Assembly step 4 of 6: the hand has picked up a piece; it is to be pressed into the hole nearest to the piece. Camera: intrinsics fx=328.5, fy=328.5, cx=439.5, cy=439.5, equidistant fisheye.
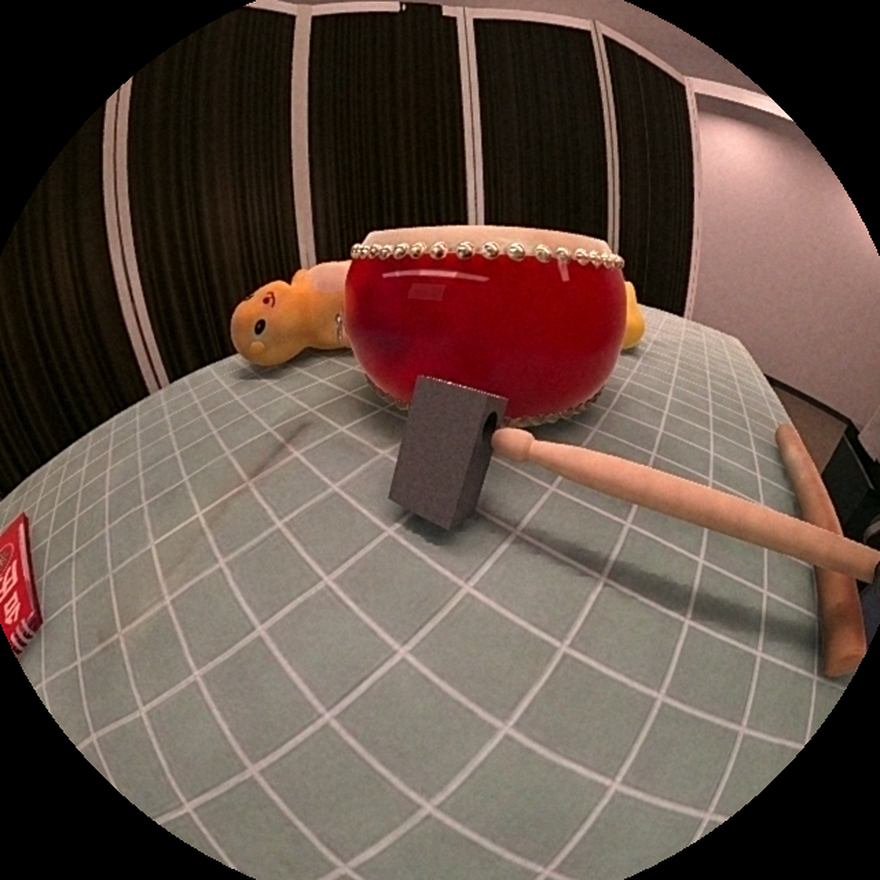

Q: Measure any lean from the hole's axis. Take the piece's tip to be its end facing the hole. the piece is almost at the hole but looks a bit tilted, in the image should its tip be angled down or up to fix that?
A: its tip should be angled up.
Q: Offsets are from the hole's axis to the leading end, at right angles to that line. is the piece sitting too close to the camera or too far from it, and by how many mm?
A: too far from the camera, 3 mm
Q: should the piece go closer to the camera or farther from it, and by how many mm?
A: closer to the camera, 3 mm
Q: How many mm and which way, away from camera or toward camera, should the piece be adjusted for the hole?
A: 3 mm toward the camera.
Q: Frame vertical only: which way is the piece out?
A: Toward the bottom
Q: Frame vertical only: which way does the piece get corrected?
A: Toward the top
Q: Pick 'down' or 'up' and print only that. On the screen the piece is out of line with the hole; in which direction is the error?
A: down
